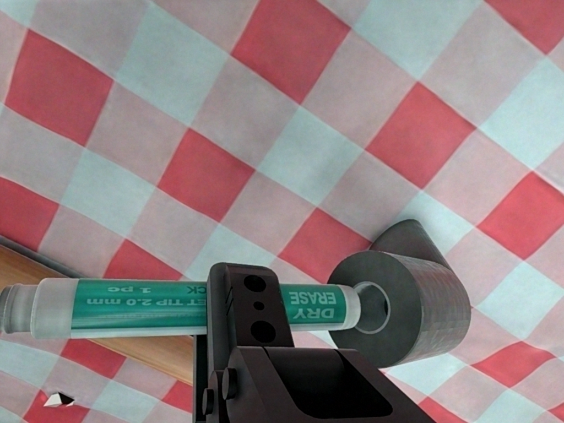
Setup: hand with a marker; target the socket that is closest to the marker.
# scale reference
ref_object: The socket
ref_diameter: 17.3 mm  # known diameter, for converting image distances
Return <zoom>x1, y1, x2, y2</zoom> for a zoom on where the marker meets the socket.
<zoom>220, 220, 400, 400</zoom>
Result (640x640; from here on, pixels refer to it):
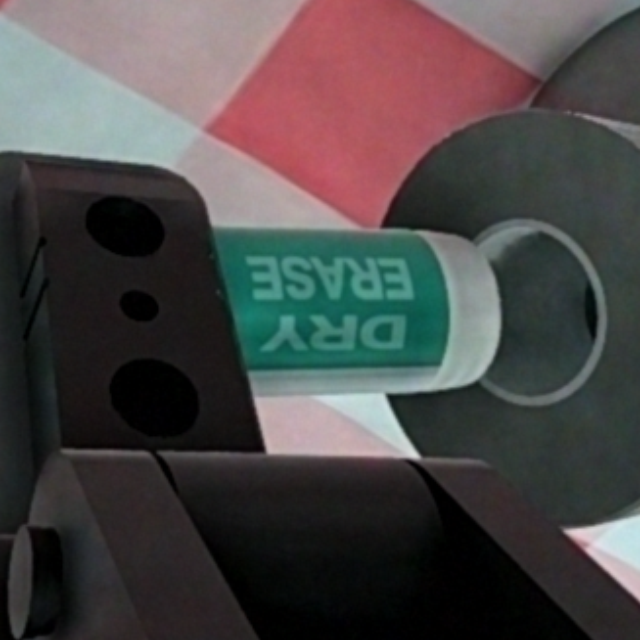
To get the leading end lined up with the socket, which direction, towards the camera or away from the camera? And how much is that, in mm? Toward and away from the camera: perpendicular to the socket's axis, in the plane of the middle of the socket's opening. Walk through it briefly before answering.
Leading end at (463, 309), socket at (523, 310)
Gap along the axis ≈ 4.4 mm
Pushed straight in, it lands at (487, 309)
Its miss has a component of 36.6 px away from the camera
Scale that way ≈ 8.02 px/mm
Offset = 36.6 / 8.02 = 4.6 mm
Answer: towards, 4.6 mm
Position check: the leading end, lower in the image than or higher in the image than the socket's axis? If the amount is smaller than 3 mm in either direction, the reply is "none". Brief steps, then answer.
Leading end at (463, 309), socket at (523, 310)
Gap along the axis ≈ 4.4 mm
Pushed straight in, it lands at (487, 309)
Its miss has a component of 1.7 px up in the image
Scale that way ≈ 9.68 px/mm
Offset = 1.7 / 9.68 = 0.2 mm
Answer: none
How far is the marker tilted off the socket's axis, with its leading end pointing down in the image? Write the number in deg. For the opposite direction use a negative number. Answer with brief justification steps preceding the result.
Leading end at (463, 309)
20 mm back along its center line: (294, 310)
If it were straight, that would be at (342, 310)
The difference has a component of 0.8 px up in the image
At about 10.6 px/mm, that's 0.8 / 10.6 = 0.1 mm
Its rear end leans asin(0.1 / 20) = 0° that way
Answer: 0
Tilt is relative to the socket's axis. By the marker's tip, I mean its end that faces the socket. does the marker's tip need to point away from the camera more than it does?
yes
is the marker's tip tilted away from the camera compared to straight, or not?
no
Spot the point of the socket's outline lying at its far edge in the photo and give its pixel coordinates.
(455, 311)
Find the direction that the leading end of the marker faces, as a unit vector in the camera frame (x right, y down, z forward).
[0.92, 0.10, 0.39]
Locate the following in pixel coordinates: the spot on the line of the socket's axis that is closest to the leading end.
(500, 311)
